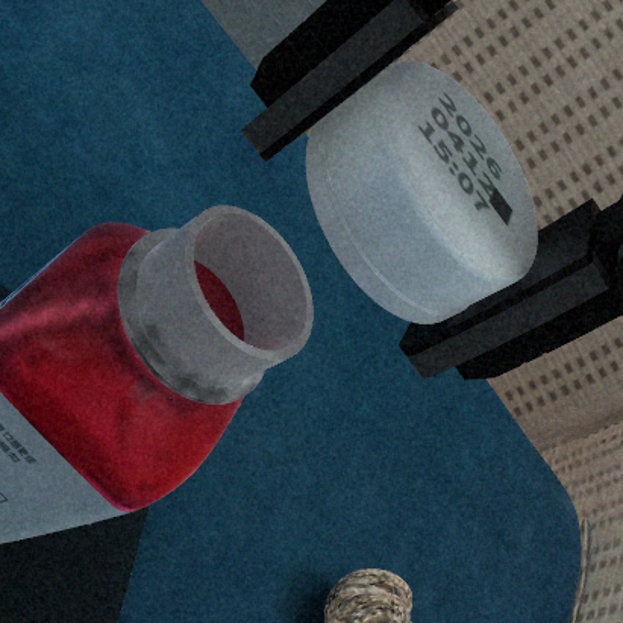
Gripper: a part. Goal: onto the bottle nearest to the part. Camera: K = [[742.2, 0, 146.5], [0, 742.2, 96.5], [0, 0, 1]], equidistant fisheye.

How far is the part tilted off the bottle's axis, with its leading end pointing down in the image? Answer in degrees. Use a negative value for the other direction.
-1

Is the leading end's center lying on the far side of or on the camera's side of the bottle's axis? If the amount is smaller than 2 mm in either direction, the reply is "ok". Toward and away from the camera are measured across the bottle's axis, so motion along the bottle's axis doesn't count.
camera's side

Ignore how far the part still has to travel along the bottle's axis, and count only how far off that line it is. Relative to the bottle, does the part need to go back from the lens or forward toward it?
Back from the lens, 2.4 mm.

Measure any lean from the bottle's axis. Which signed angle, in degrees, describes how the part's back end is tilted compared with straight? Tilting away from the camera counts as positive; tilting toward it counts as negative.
-5°

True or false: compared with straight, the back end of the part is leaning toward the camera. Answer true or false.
true

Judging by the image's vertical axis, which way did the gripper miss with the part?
Down

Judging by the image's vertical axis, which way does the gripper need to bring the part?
Up
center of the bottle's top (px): (254, 279)
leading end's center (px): (392, 212)
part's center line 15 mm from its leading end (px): (461, 169)
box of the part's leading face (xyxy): [304, 109, 466, 324]
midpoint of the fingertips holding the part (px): (374, 221)
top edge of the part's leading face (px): (330, 111)
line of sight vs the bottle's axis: 52°
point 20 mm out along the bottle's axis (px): (328, 233)
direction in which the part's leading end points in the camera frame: [-0.53, 0.53, 0.66]
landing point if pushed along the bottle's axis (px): (255, 296)
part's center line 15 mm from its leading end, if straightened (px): (462, 165)
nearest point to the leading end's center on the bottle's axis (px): (388, 193)
